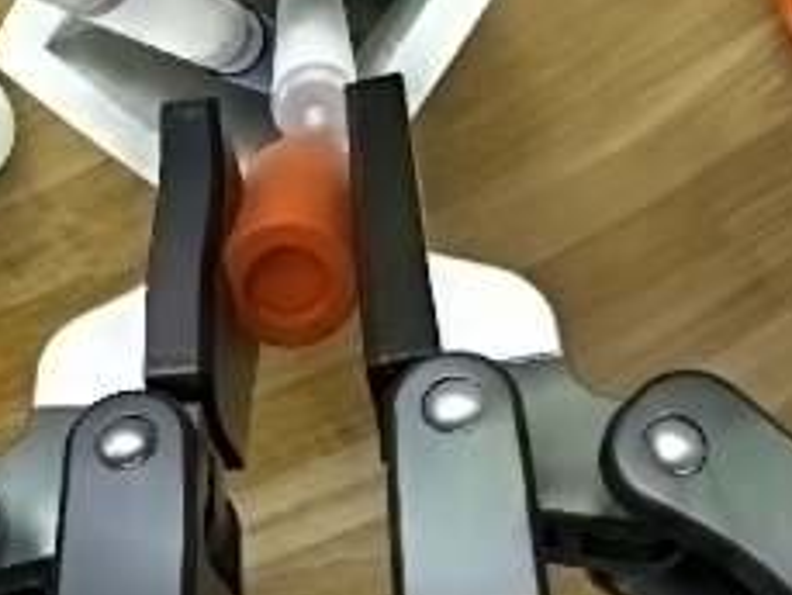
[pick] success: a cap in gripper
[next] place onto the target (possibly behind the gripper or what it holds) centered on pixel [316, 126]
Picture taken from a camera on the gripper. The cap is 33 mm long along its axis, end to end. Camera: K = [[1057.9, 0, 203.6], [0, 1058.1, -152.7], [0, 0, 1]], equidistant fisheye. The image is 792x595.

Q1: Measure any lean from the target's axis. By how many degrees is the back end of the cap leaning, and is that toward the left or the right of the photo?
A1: 2°, toward the right.
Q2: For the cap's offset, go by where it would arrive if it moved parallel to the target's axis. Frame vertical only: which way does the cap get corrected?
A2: Toward the top
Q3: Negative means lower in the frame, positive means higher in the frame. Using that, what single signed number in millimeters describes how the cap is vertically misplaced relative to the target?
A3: -4 mm
